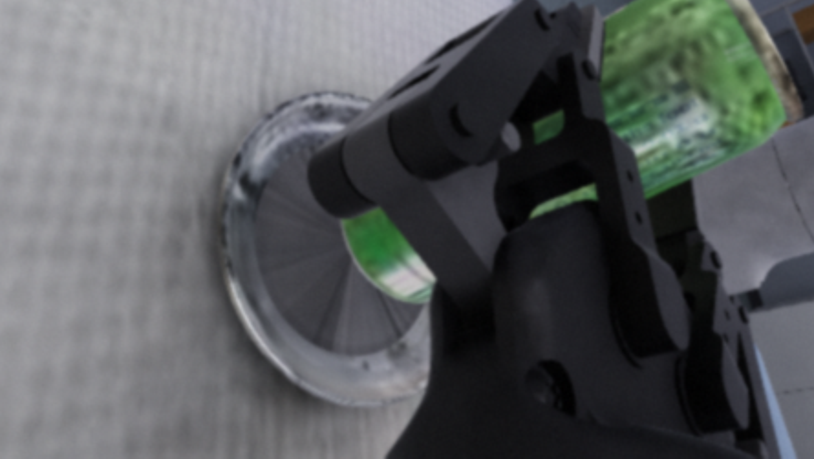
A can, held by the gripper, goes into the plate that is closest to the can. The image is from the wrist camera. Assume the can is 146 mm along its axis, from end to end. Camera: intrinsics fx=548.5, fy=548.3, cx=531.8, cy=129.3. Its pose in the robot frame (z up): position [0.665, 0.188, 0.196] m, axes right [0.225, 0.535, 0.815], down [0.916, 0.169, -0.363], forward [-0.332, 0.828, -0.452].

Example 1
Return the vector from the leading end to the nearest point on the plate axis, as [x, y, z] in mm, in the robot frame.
[-8.3, 19.9, 0.0]

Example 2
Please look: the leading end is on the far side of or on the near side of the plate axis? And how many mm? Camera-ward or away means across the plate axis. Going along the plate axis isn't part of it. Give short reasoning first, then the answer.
Leading end at (389, 234), plate at (376, 234)
Gap along the axis ≈ 27.8 mm
Pushed straight in, it lands at (341, 254)
Its miss has a component of 40.0 px to the near side
Scale that way ≈ 1.86 px/mm
Offset = 40.0 / 1.86 = 21.5 mm
So: near side, 21.5 mm

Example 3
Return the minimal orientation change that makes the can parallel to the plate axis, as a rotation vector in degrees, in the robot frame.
[7, 8, 0]

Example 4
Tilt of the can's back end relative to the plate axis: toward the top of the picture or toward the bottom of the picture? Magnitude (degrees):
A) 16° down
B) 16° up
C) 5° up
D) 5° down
C

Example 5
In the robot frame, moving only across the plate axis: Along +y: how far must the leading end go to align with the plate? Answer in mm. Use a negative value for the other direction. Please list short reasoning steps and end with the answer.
Move toward the bottom of the picture ≈ -2.1 mm, along [0.96, 0.29, 0.00]
Move to the far side ≈ 21.5 mm, along [-0.29, 0.96, 0.00]
y: -2.1 × 0.29 + 21.5 × 0.96 = 20.0 mm
So: 20.0

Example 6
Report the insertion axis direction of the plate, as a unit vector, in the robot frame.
[0.00, 0.00, -1.00]

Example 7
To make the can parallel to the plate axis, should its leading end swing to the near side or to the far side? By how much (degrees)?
far side, 8°

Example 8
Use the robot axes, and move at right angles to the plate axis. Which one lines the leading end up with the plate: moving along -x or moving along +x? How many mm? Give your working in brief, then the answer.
Move toward the bottom of the picture ≈ -2.1 mm, along [0.96, 0.29, 0.00]
Move to the far side ≈ 21.5 mm, along [-0.29, 0.96, 0.00]
x: -2.1 × 0.96 + 21.5 × -0.29 = -8.3 mm
So: -x, 8.3 mm
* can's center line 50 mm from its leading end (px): (496, 177)
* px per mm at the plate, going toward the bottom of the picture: 2.3
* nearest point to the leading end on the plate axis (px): (422, 215)
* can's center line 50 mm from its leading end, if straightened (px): (492, 194)
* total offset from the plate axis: 21.6 mm
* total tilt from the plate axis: 10°
